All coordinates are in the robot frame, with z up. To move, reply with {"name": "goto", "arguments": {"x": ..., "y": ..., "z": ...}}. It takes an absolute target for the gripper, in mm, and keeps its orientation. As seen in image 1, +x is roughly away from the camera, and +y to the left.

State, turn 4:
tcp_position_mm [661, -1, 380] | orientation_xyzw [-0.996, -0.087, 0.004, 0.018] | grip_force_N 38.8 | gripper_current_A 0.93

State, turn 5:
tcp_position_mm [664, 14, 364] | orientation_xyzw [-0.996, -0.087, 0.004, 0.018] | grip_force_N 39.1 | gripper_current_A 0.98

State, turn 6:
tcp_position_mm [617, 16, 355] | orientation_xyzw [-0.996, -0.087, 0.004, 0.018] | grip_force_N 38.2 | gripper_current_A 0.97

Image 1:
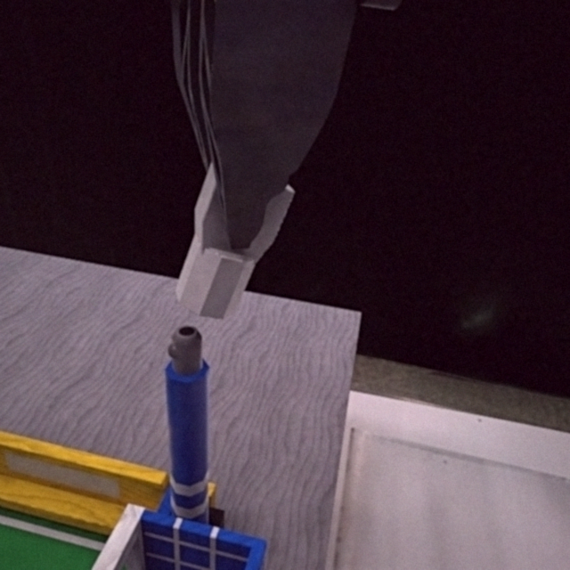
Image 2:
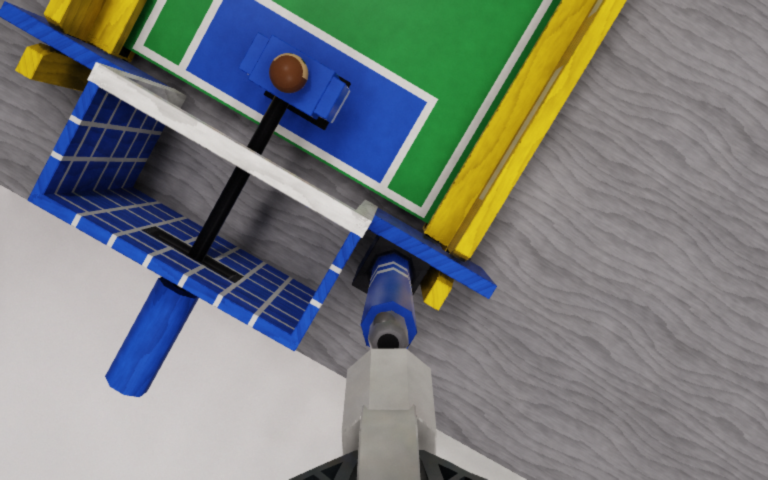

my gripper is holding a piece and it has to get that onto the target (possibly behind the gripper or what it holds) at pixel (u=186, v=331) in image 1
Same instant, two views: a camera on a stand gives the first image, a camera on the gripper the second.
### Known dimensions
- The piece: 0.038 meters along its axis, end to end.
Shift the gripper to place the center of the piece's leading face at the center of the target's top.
{"name": "goto", "arguments": {"x": 616, "y": 21, "z": 346}}
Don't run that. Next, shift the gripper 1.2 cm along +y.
{"name": "goto", "arguments": {"x": 617, "y": 28, "z": 355}}
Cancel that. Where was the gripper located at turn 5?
[664, 14, 364]
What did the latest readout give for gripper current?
0.97 A
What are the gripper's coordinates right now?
[617, 16, 355]
